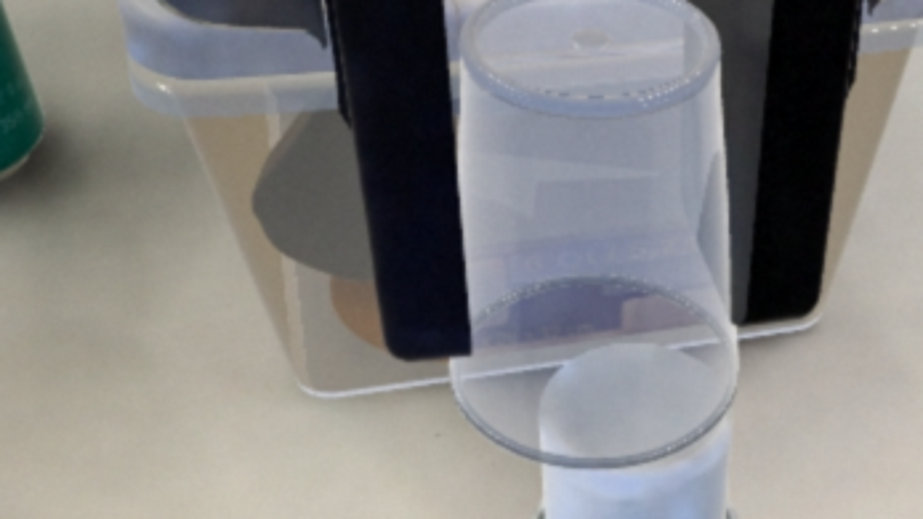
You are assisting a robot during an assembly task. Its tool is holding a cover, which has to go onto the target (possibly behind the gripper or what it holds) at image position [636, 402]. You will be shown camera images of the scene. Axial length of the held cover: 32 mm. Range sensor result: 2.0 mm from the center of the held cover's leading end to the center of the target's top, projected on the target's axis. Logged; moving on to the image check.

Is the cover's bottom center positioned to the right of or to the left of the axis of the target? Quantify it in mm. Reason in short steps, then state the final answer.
Bottom at x=595, y=369, target at x=636, y=402
Gap along the axis ≈ 2.0 mm
Pushed straight on, it lands at x=595, y=386
Its miss has a component of 40.7 px left
Scale that way ≈ 11.07 px/mm
Offset = 40.7 / 11.07 = 3.7 mm
=> Left, 3.7 mm

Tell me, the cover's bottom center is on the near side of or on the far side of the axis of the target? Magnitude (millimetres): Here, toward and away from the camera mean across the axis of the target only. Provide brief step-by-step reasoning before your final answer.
Bottom at x=595, y=369, target at x=636, y=402
Gap along the axis ≈ 2.0 mm
Pushed straight on, it lands at x=595, y=386
Its miss has a component of 16.6 px to the far side
Scale that way ≈ 7.53 px/mm
Offset = 16.6 / 7.53 = 2.2 mm
=> Far side, 2.2 mm

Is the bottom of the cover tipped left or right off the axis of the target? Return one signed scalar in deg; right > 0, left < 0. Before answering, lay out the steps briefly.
Bottom at x=595, y=369
30 mm back along its center line: x=591, y=56
If it were straight, that would be at x=587, y=57
The difference has a component of 4.0 px right
At about 13.84 px/mm, that's 4.0 / 13.84 = 0.3 mm
Its back end leans asin(0.3 / 30) = 1° that way, so its bottom points left
=> -1
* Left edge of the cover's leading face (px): x=449, y=368
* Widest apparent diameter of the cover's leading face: 289 px
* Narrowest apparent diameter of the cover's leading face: 191 px
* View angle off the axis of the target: 47 deg
